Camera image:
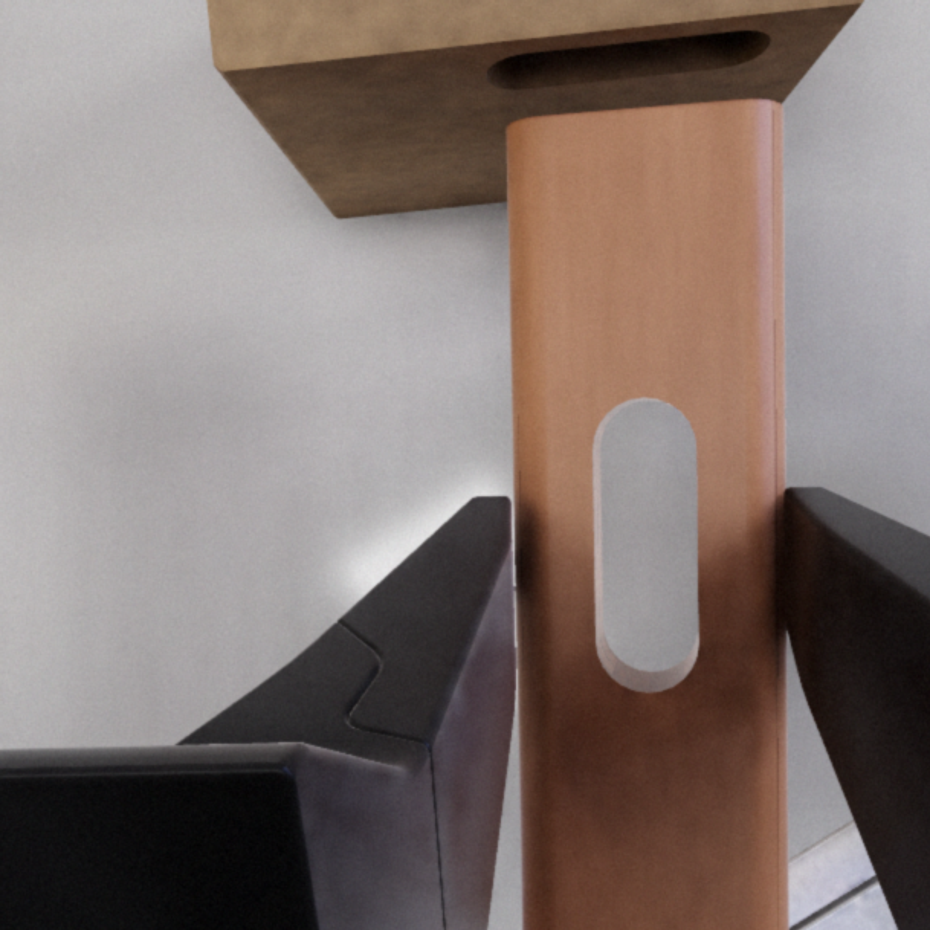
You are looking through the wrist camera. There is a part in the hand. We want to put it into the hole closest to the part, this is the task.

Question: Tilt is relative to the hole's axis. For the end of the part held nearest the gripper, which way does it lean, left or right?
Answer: left
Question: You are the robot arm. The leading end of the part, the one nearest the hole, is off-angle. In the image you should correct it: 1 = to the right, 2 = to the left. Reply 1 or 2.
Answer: 2
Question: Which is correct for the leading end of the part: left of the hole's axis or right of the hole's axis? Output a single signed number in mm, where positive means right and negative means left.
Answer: 1
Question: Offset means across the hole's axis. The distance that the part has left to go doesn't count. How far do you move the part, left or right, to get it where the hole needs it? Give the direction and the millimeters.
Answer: 1 mm left
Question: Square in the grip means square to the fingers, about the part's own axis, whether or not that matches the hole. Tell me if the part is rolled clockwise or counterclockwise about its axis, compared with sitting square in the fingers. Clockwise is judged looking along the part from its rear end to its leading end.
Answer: Counterclockwise
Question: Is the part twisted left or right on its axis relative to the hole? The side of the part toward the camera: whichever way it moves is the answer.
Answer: Left
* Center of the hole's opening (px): (626,61)
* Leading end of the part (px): (641,121)
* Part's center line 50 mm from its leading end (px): (648,592)
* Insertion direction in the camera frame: [-0.10, -0.99, -0.05]
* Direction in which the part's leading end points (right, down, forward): [-0.02, -1.00, -0.05]
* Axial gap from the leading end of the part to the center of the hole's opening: 7 mm
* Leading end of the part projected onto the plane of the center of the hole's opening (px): (636,59)
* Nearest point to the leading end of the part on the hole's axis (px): (632,123)
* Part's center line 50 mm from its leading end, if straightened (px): (682,590)
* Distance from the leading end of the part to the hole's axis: 1 mm
